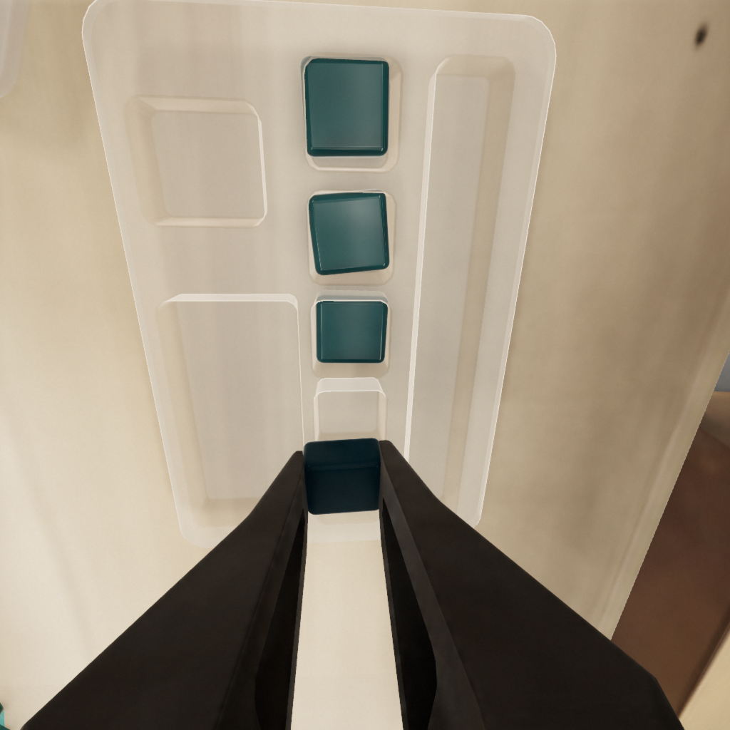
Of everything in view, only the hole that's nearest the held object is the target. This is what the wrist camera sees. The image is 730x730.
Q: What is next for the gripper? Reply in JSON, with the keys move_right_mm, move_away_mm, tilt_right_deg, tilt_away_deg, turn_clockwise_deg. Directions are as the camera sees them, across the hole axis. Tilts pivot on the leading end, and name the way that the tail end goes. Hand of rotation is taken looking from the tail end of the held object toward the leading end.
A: {"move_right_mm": 3.0, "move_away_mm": -2.6, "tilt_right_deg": 1, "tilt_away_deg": -11, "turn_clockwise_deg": 3}
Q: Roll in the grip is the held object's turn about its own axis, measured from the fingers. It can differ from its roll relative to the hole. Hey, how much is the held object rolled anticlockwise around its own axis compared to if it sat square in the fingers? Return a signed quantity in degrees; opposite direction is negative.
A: 1
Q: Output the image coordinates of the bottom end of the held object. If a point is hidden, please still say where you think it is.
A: (342, 462)
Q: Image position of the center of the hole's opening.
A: (350, 425)
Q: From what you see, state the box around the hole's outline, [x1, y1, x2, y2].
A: [313, 391, 387, 457]
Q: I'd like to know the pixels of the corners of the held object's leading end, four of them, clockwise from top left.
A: (303, 438), (379, 434), (378, 484), (309, 488)
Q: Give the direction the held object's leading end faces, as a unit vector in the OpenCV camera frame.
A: [-0.08, -0.57, 0.82]
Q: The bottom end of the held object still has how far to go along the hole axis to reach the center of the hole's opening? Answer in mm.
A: 15 mm
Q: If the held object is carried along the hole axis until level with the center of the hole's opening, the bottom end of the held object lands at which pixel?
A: (341, 433)
